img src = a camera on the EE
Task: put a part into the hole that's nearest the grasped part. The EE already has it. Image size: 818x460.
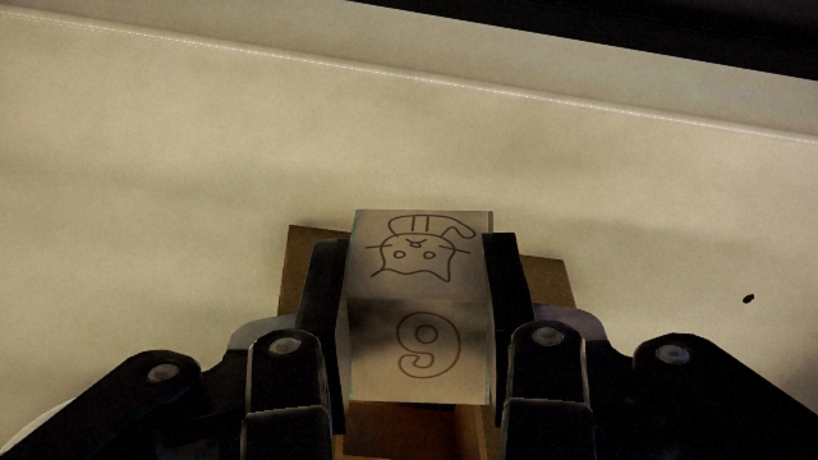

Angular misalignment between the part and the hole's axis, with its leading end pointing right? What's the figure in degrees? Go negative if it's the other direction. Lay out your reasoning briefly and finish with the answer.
Leading end at (422, 354)
20 mm back along its center line: (420, 286)
If it were straight, that would be at (441, 287)
The difference has a component of 20.7 px left
At about 4.77 px/mm, that's 20.7 / 4.77 = 4.3 mm
Its back end leans asin(4.3 / 20) = 12° that way, so its leading end points right
Answer: 12
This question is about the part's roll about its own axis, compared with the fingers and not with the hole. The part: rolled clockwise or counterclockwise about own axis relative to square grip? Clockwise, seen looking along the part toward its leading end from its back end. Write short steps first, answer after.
Across its leading end, its midline runs from (357, 352) to (489, 356)
Square in the fingers, that would run from (356, 356) to (489, 352)
So it's rolled about 5° clockwise
Answer: clockwise
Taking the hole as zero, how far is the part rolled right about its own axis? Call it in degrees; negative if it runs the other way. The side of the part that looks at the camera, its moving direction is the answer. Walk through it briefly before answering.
Across its leading end, its midline runs from (357, 352) to (489, 356)
Matched to the hole, that would run from (356, 357) to (489, 351)
So it's rolled about 6° left
Answer: -6
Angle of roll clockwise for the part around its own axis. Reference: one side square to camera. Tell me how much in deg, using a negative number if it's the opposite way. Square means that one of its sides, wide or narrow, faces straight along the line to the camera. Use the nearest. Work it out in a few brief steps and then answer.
Across its leading end, its midline runs from (357, 352) to (489, 356)
Square to the camera, that would run from (356, 356) to (489, 352)
So it's rolled about 5° clockwise
Answer: 5
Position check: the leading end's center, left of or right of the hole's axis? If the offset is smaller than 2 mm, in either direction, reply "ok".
ok
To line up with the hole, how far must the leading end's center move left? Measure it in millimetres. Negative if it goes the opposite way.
-0.5
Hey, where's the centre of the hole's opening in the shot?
(410, 407)
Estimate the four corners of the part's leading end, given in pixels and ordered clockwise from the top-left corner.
(364, 308), (489, 311), (489, 406), (348, 402)
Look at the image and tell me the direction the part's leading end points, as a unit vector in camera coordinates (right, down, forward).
[0.03, 0.80, 0.60]
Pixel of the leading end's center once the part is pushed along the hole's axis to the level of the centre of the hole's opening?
(407, 406)
